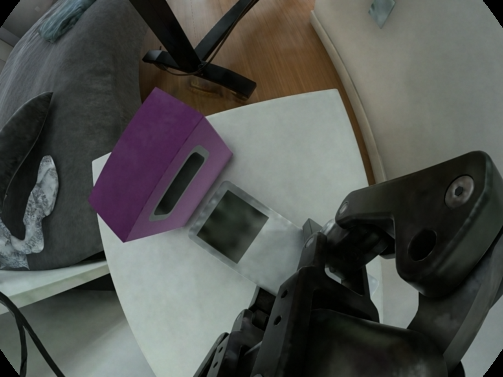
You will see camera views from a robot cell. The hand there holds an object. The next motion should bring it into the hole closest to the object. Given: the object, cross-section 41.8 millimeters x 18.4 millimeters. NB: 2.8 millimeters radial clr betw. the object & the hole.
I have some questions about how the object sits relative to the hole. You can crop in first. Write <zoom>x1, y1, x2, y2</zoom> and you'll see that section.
<zoom>100, 60, 350, 310</zoom>
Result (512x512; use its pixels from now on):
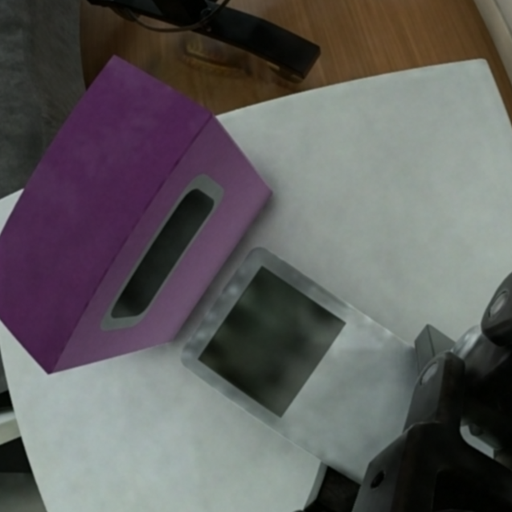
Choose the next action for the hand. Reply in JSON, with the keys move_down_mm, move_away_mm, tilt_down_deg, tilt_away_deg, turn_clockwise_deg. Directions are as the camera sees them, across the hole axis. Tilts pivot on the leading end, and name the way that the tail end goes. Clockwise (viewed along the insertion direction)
{"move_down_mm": -0.4, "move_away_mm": 0.3, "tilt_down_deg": 2, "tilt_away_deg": -1, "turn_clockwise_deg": -7}
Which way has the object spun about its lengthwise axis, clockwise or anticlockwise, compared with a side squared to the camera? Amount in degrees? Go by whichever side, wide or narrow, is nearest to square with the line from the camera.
4.4° anticlockwise
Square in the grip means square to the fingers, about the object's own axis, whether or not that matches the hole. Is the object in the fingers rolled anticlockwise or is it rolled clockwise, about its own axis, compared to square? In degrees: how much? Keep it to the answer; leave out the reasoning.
20.5° clockwise
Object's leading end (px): (218, 302)
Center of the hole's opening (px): (163, 257)
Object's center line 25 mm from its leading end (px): (287, 350)
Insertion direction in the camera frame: [-0.81, -0.57, 0.11]
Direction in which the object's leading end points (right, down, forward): [-0.83, -0.56, 0.09]
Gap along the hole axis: 23.2 mm
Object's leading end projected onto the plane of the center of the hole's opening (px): (162, 257)
